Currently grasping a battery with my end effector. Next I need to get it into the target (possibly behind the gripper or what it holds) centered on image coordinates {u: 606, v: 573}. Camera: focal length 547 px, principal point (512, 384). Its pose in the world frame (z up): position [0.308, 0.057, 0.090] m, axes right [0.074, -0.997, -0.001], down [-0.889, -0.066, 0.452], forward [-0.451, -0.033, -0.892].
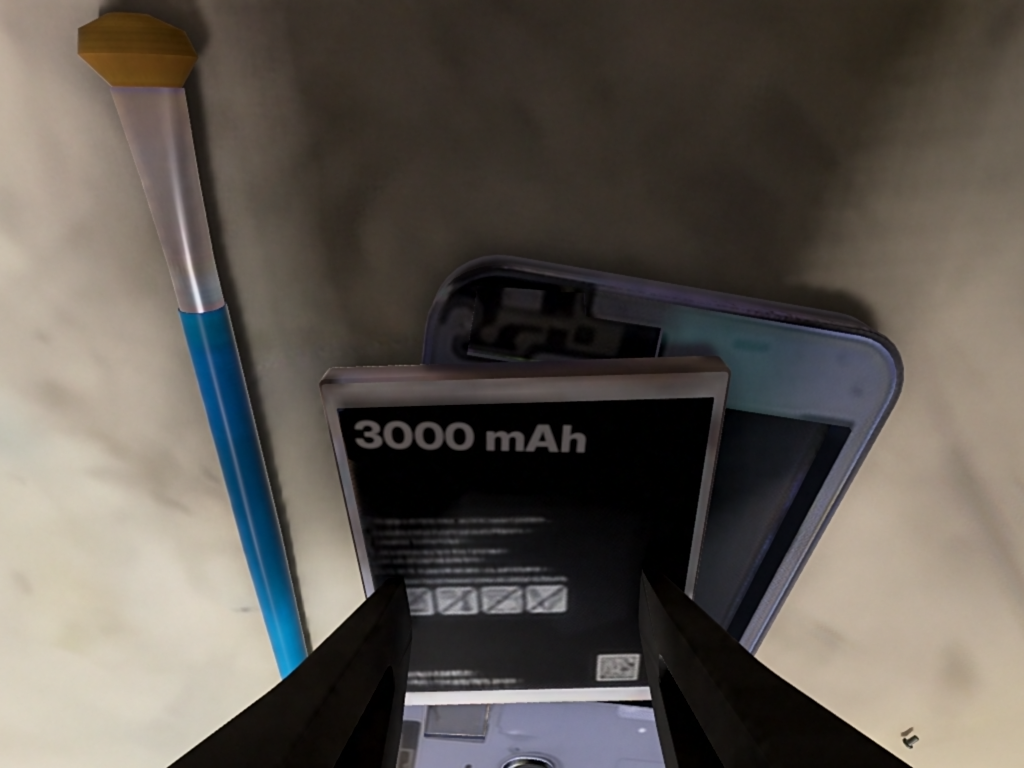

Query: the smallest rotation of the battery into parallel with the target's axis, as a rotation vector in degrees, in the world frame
[0, 0, 0]
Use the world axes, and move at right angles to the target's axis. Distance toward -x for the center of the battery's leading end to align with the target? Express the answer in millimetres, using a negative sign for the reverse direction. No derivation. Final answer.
5.4
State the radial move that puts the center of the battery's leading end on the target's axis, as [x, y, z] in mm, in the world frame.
[-5.4, -16.0, 0.0]
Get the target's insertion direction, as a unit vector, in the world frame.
[0.00, 0.00, -1.00]
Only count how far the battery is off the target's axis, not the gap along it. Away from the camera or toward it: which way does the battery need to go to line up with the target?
away
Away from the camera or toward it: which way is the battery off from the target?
toward
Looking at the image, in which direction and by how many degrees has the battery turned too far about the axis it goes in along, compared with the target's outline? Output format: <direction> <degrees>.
counterclockwise 12
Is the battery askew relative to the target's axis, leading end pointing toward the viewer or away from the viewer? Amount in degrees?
0°
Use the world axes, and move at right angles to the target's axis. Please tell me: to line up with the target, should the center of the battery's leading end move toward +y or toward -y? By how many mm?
-y, 16.0 mm
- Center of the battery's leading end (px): (528, 549)
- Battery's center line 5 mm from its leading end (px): (528, 568)
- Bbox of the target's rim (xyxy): [419, 365, 856, 714]
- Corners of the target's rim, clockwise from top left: (466, 365), (856, 426), (702, 714), (419, 683)
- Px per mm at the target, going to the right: 5.1
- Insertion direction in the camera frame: [0.00, -0.45, 0.89]
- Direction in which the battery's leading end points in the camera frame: [0.00, -0.46, 0.89]
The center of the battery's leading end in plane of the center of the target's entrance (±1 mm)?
Yes
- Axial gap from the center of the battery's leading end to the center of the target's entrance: 0.3 mm
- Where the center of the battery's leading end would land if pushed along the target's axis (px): (528, 547)
